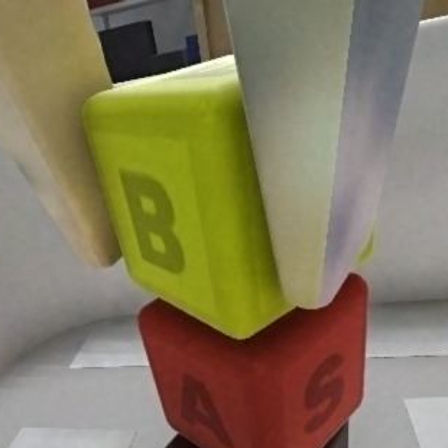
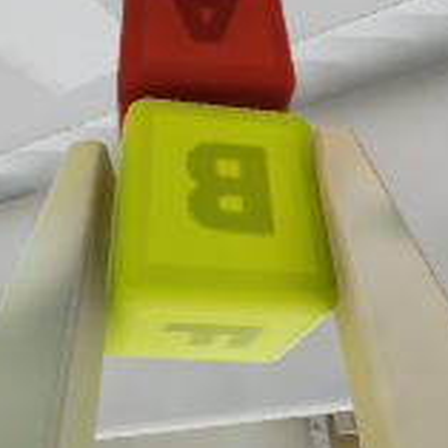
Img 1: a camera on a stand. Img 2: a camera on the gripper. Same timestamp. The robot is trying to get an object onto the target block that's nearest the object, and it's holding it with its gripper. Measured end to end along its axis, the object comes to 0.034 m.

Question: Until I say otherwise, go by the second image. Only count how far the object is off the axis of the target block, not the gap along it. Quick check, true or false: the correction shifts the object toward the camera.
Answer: True

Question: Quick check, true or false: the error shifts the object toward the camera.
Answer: False

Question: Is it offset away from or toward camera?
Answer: Away

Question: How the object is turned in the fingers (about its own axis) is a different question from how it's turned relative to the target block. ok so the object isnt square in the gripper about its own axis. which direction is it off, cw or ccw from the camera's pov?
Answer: cw

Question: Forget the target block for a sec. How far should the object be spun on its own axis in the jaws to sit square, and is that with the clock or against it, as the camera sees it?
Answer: 16 degrees against the clock

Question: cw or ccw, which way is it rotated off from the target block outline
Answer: cw
